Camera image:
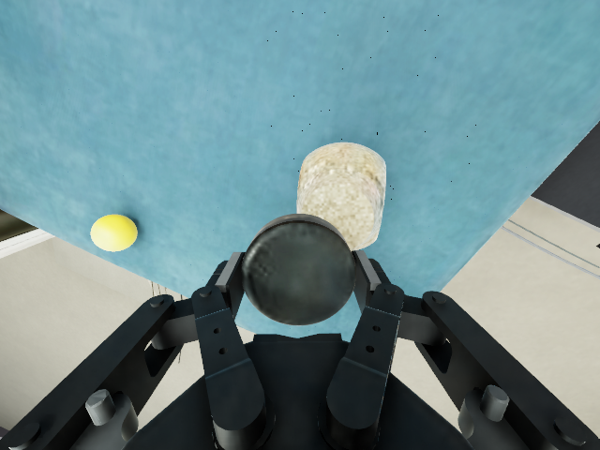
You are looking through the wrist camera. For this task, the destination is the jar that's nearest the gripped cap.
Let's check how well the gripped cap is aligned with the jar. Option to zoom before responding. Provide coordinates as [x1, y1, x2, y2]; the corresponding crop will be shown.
[210, 130, 440, 360]
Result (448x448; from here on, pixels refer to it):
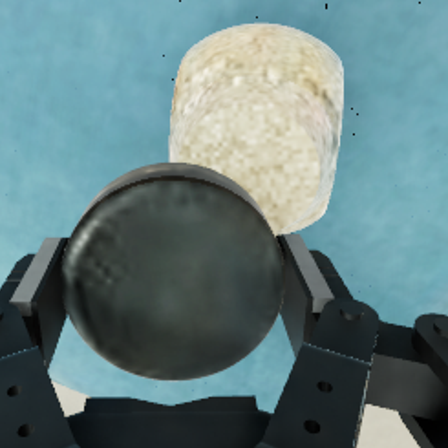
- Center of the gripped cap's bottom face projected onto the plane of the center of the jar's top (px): x=195, y=204
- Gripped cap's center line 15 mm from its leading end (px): x=172, y=281
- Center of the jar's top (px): x=246, y=174
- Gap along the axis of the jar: 41 mm
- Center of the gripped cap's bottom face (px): x=173, y=259
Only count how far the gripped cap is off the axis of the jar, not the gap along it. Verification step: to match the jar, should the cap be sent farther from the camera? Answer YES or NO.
NO
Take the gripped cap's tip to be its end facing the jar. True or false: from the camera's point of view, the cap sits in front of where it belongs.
False
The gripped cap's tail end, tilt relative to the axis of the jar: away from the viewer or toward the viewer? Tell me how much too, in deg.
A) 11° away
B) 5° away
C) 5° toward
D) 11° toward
D
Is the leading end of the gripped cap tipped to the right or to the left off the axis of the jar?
Left
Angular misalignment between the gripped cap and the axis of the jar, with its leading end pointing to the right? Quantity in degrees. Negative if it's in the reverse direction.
-10
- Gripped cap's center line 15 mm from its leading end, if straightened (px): x=162, y=287
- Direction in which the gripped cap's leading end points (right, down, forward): [0.00, -0.28, 0.96]
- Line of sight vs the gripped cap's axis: 25°
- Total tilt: 15°
